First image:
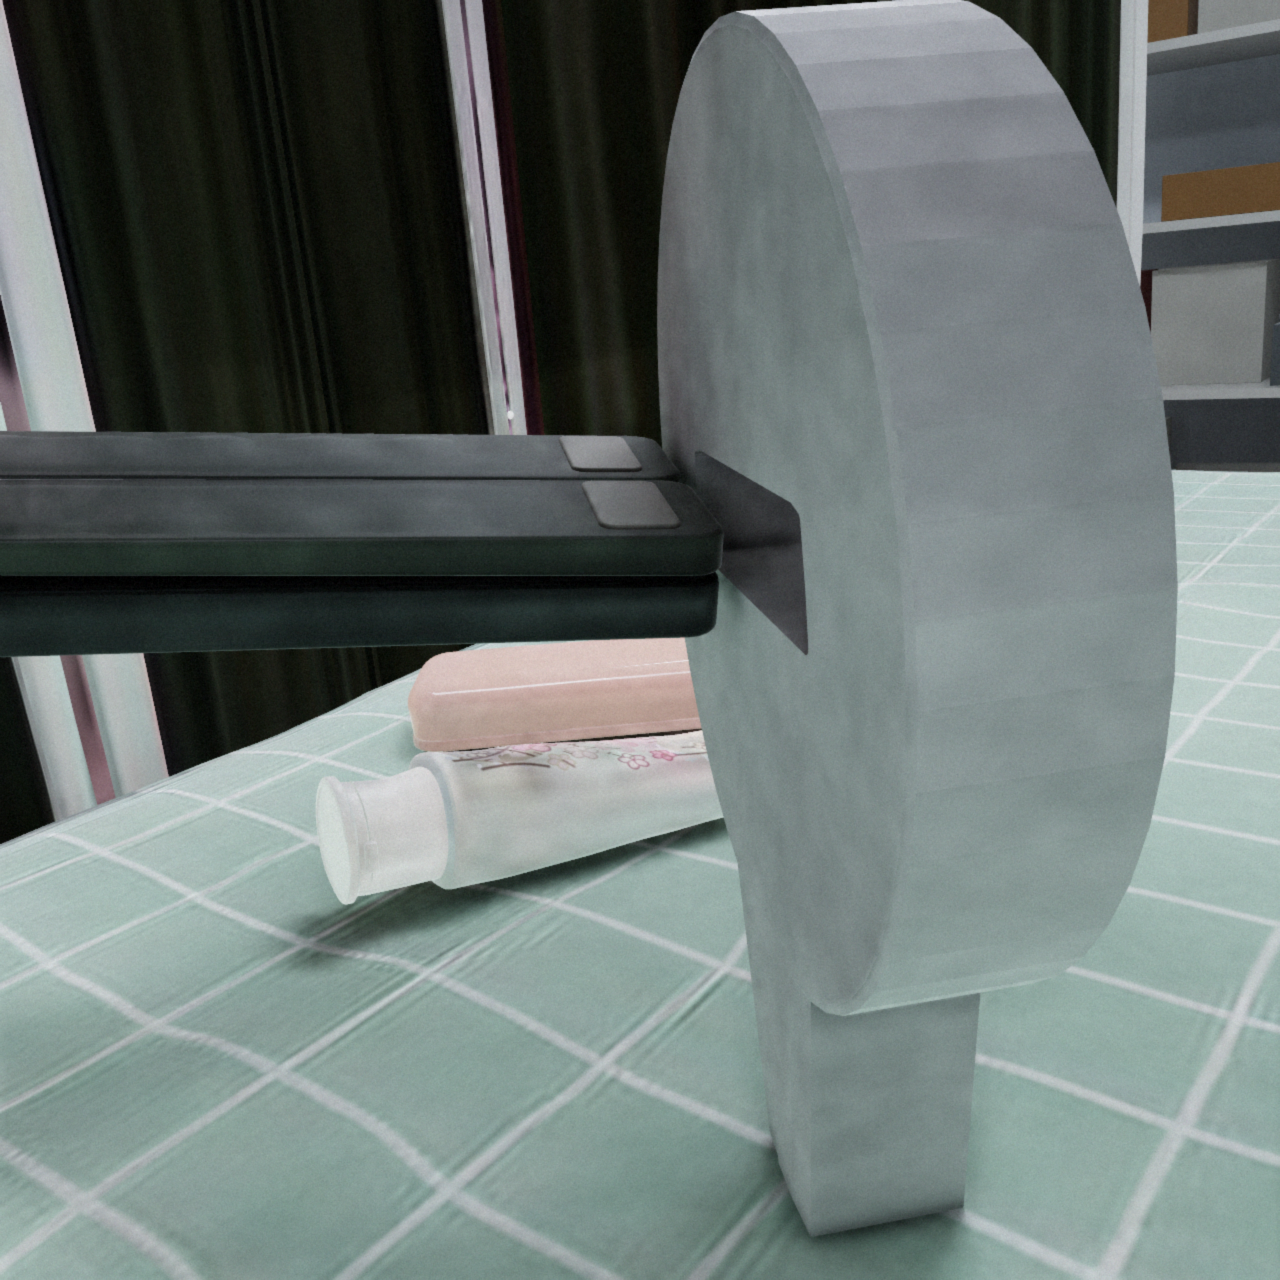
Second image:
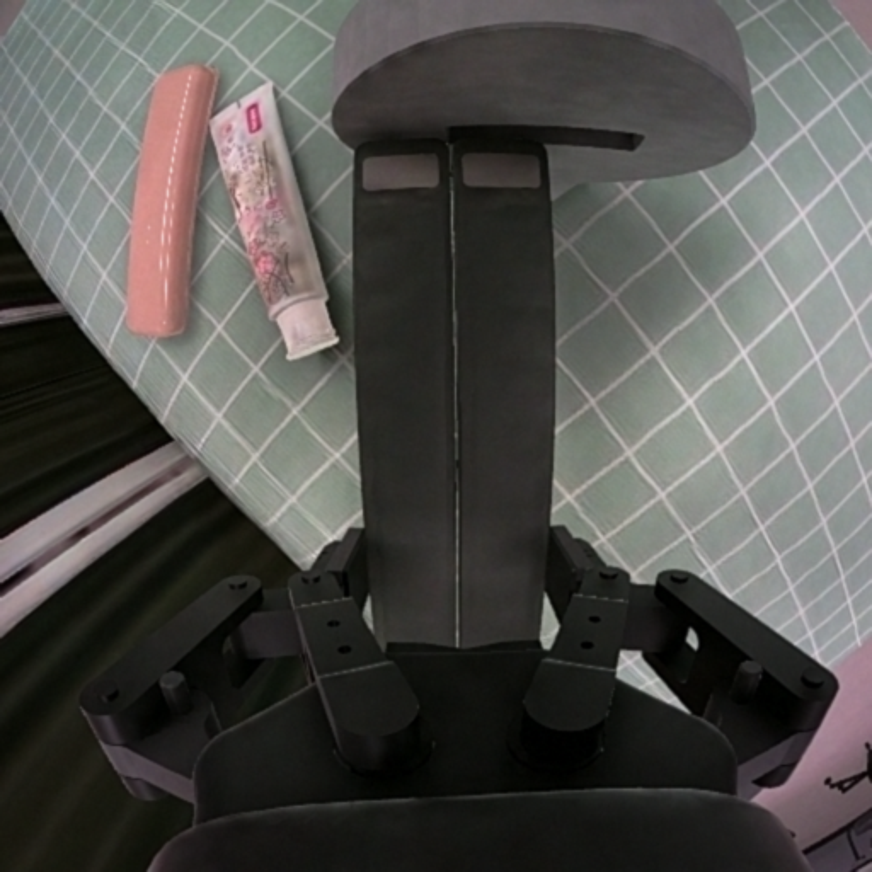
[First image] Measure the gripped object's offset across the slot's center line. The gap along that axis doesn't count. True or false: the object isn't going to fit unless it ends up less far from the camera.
True
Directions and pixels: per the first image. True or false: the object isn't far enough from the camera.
False
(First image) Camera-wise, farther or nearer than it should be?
Farther
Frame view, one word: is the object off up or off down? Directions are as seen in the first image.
up
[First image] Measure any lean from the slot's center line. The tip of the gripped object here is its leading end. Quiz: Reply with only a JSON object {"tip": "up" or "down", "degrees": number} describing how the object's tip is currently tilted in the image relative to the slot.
{"tip": "down", "degrees": 6}
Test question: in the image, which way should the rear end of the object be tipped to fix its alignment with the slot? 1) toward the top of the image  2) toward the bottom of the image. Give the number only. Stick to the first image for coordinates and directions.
2
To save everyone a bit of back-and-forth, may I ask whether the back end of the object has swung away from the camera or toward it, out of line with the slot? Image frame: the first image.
Toward
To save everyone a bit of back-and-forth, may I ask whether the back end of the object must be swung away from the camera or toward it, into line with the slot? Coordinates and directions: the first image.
Away
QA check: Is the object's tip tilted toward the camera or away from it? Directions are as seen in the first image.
The tip is tilted 3° away from the camera.
